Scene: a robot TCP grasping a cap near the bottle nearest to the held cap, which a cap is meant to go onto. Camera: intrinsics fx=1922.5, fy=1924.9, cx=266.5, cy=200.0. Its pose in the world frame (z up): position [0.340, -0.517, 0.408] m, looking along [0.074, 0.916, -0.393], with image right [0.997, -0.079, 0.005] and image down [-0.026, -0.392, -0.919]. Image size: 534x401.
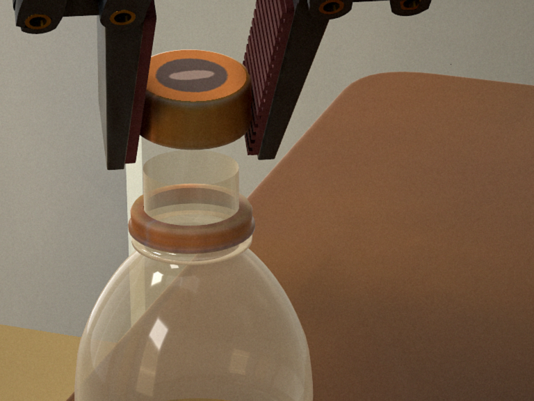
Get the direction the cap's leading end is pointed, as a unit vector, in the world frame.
[-0.02, 0.15, -0.99]

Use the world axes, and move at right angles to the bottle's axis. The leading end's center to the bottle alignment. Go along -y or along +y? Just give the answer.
-y

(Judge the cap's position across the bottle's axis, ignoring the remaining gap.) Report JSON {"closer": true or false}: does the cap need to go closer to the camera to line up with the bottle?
{"closer": true}

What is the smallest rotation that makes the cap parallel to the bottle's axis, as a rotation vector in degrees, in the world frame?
[-8, -1, 0]

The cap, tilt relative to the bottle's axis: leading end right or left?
Left

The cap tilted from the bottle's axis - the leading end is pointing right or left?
Left

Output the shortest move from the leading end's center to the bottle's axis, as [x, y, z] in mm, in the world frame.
[-0.1, -1.9, 0.0]

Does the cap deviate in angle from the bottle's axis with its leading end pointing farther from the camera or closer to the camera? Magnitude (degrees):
8 degrees farther

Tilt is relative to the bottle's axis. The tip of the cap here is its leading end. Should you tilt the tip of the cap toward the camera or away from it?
toward

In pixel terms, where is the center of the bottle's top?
(191, 206)

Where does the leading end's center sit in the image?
(190, 120)

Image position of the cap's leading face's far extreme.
(190, 91)

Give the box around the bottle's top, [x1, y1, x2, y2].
[130, 182, 252, 230]

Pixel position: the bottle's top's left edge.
(130, 206)

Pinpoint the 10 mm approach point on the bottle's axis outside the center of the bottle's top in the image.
(191, 172)

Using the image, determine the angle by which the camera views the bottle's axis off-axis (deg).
67

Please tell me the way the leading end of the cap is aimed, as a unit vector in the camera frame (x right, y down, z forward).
[-0.04, 0.85, 0.52]

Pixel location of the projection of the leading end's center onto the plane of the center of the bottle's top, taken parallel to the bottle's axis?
(191, 203)

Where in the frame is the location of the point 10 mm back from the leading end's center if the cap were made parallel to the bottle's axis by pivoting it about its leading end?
(190, 85)
